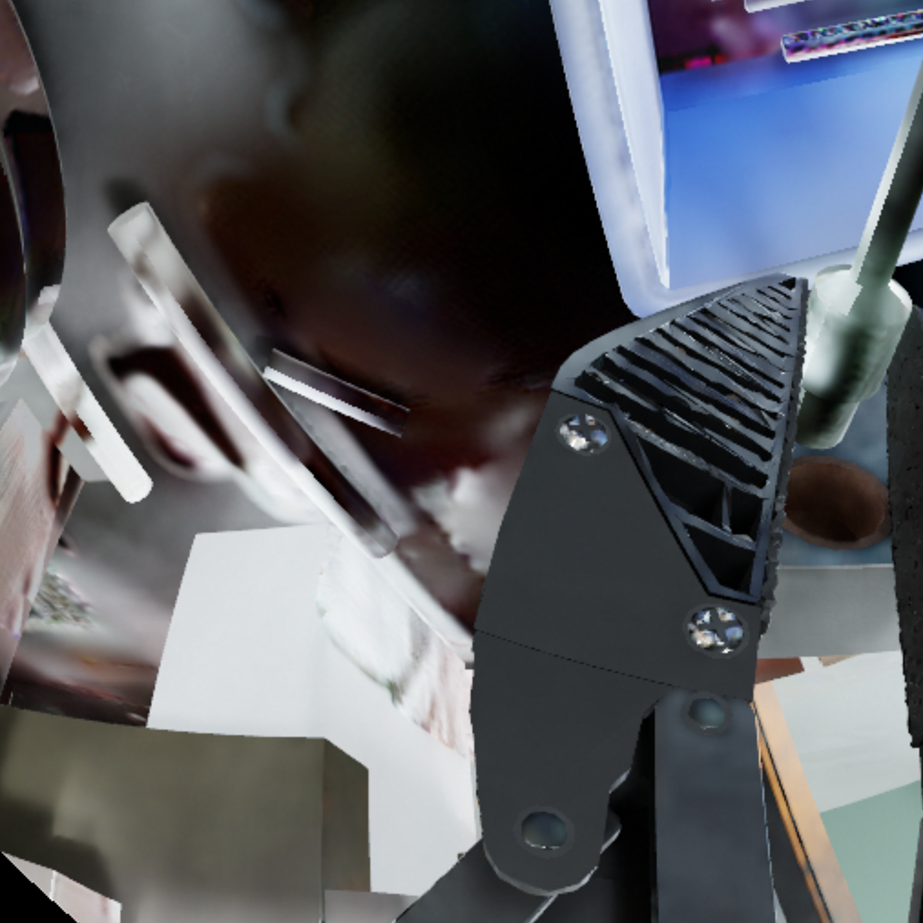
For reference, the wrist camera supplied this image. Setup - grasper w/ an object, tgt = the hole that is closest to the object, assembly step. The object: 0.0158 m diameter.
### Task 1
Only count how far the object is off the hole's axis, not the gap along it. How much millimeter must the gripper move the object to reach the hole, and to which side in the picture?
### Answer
7.7 mm to the right
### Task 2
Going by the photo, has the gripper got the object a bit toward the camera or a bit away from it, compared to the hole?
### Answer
A bit away from the camera, 7.9 mm.
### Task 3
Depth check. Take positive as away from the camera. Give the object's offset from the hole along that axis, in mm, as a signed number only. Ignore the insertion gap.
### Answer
+7.9
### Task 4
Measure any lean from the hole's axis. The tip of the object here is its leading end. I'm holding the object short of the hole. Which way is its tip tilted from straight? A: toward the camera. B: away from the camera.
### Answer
B
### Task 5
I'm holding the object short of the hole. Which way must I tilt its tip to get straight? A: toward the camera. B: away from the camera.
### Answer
A
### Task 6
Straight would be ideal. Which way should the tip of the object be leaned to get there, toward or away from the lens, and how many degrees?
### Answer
Toward the lens, 2°
